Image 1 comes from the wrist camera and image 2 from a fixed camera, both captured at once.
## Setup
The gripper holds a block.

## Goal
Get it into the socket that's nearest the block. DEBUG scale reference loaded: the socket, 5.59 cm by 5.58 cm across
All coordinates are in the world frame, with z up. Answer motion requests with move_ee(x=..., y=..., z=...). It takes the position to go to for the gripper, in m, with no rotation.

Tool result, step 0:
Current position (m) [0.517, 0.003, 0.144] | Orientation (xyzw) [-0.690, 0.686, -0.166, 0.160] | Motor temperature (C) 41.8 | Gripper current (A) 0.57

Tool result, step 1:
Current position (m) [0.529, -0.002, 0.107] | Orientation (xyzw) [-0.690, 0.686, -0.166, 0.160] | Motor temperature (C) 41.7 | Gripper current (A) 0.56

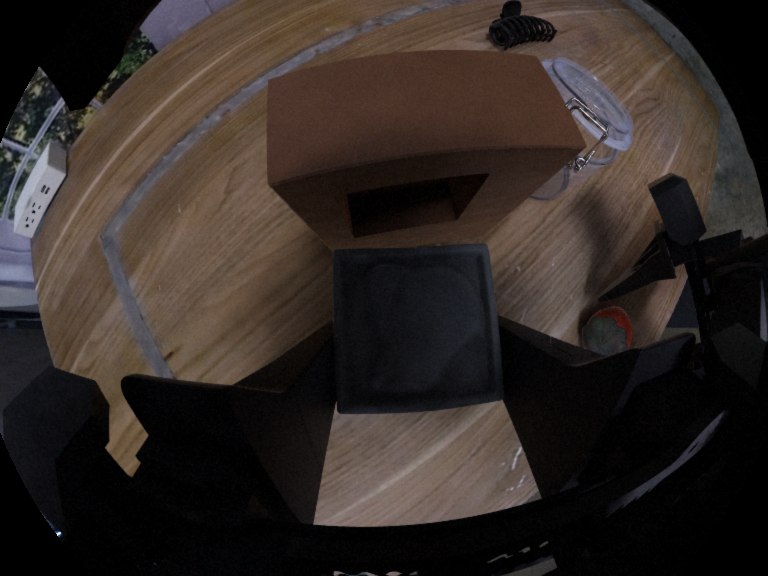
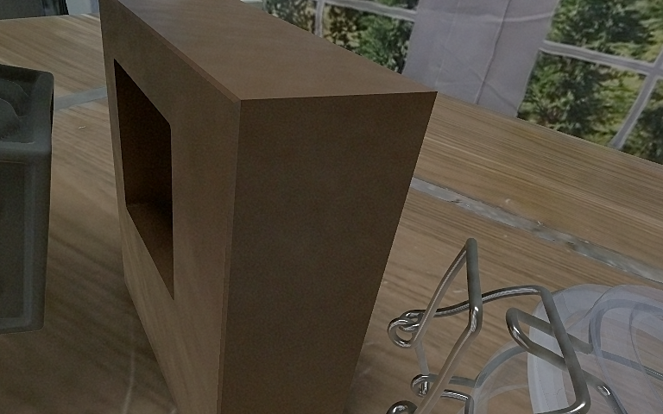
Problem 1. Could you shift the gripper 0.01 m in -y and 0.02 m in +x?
move_ee(x=0.549, y=-0.012, z=0.107)

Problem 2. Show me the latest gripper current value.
0.56 A
